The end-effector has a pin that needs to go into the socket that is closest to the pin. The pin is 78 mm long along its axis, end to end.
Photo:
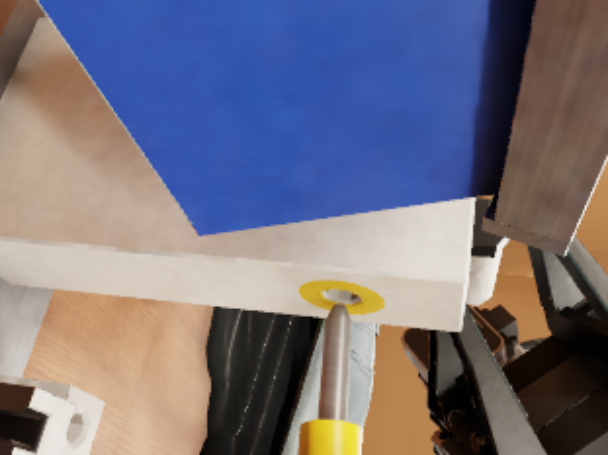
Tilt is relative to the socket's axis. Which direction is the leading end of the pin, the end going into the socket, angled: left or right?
left
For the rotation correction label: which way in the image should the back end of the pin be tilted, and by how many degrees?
Left, 5.1°
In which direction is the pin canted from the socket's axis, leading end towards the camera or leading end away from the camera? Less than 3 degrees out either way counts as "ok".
away
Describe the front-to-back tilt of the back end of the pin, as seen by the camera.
Leaning toward the camera
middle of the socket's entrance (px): (341, 297)
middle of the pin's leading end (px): (339, 306)
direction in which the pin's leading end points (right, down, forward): [0.07, -0.87, 0.48]
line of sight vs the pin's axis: 64.2 degrees
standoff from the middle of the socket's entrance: 2.9 mm
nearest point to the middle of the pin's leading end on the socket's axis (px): (340, 306)
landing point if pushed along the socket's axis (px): (341, 297)
